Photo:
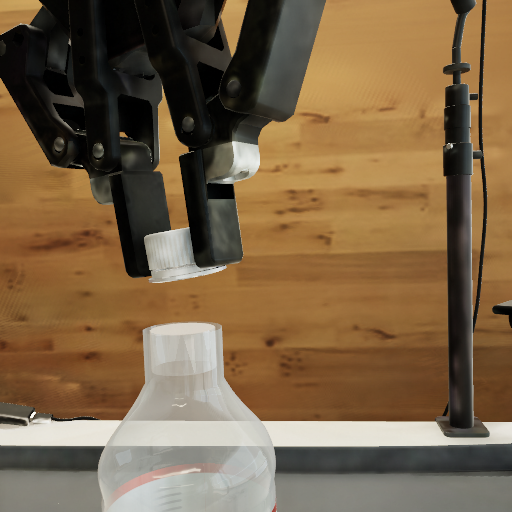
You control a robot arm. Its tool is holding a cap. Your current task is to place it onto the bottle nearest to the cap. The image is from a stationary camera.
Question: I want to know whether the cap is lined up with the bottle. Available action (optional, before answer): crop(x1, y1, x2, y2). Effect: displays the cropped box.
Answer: crop(100, 210, 260, 370)
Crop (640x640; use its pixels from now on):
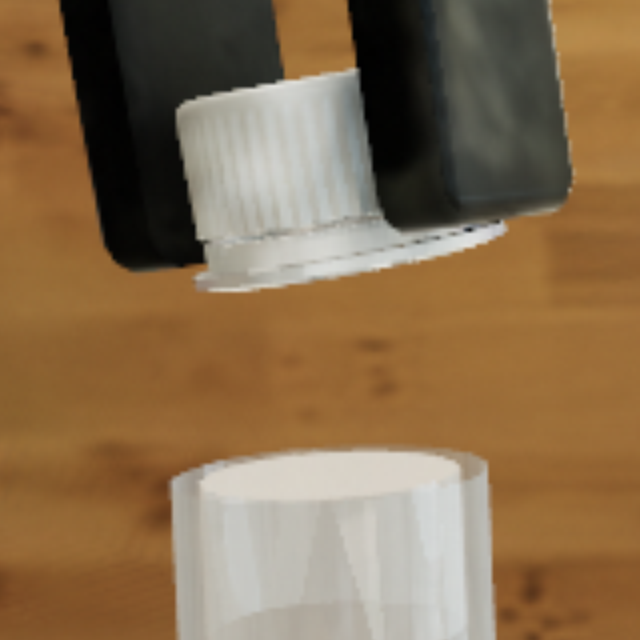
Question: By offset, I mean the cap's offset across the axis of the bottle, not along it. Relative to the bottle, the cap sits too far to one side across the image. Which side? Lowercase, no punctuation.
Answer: right
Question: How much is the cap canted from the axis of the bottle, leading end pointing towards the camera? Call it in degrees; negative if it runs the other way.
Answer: 1
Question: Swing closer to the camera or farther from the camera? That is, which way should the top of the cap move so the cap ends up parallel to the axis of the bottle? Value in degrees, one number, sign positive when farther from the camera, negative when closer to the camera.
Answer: -1
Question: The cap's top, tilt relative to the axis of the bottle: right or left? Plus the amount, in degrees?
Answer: Left, 8 degrees
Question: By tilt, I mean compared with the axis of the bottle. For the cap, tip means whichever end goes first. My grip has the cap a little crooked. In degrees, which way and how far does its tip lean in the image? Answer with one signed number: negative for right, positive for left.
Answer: -8°
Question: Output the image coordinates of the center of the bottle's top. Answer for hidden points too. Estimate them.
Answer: [330, 473]
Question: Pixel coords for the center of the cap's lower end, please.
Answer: [352, 264]
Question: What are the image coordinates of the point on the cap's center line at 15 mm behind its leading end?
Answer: [321, 95]
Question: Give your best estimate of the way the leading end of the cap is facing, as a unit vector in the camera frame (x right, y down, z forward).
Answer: [0.17, 0.98, 0.05]
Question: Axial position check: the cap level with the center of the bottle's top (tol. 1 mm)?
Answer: No
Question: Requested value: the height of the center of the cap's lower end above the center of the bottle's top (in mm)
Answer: 17.4 mm
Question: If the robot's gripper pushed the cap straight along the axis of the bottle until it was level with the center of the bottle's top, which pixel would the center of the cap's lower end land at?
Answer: [361, 462]
